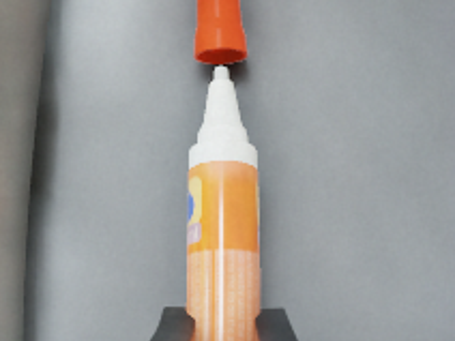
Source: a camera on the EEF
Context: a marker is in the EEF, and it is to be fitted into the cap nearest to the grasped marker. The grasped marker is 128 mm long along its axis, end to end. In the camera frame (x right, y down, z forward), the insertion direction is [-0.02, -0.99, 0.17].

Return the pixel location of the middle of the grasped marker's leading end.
[221, 67]
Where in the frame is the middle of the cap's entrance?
[220, 56]
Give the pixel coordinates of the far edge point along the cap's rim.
[221, 63]
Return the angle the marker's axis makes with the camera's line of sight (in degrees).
58°
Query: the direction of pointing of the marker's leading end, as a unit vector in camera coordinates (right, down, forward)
[0.03, -0.90, 0.44]
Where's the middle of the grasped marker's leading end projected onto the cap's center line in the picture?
[221, 72]
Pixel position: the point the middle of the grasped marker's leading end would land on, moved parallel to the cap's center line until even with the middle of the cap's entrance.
[220, 51]
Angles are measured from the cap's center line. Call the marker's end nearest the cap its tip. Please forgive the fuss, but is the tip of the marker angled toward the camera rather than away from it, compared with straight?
No
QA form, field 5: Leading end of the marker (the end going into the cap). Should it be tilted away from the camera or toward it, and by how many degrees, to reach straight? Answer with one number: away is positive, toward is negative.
-16°
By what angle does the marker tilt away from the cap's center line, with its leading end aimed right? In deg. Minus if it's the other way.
1
